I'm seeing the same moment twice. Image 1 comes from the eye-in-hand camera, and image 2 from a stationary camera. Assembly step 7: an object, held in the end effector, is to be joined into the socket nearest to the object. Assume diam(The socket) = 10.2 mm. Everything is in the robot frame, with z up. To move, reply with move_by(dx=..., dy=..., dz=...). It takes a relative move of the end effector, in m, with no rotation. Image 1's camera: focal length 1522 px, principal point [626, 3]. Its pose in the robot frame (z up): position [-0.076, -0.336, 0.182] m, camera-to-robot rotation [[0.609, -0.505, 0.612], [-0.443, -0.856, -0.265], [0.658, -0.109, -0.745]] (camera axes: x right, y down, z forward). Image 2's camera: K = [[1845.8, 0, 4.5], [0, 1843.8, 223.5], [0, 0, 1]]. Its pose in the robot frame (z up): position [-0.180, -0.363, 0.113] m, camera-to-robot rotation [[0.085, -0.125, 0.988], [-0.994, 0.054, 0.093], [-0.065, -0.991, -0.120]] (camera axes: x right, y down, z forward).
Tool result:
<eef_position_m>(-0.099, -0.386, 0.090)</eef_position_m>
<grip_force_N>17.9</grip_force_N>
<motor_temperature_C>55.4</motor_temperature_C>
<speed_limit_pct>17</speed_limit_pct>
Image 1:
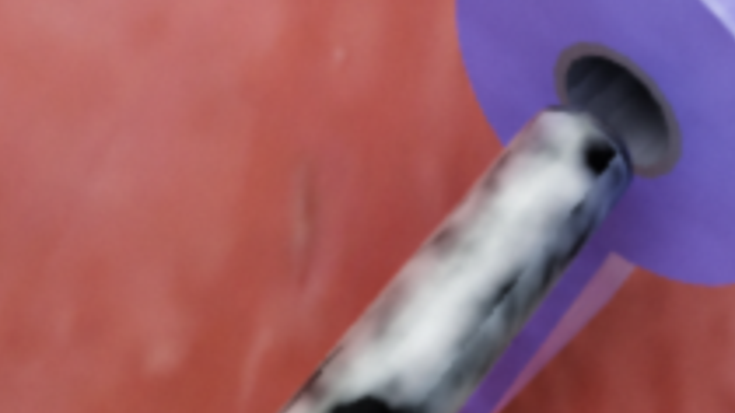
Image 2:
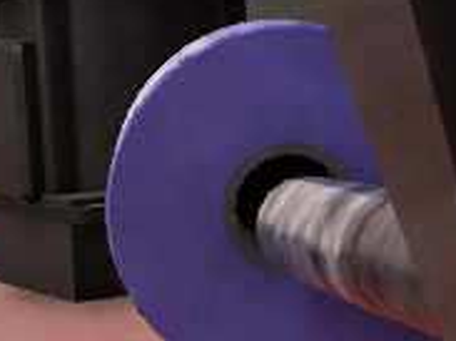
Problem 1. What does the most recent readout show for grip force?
17.9 N
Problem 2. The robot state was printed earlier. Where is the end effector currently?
(-0.099, -0.386, 0.090)
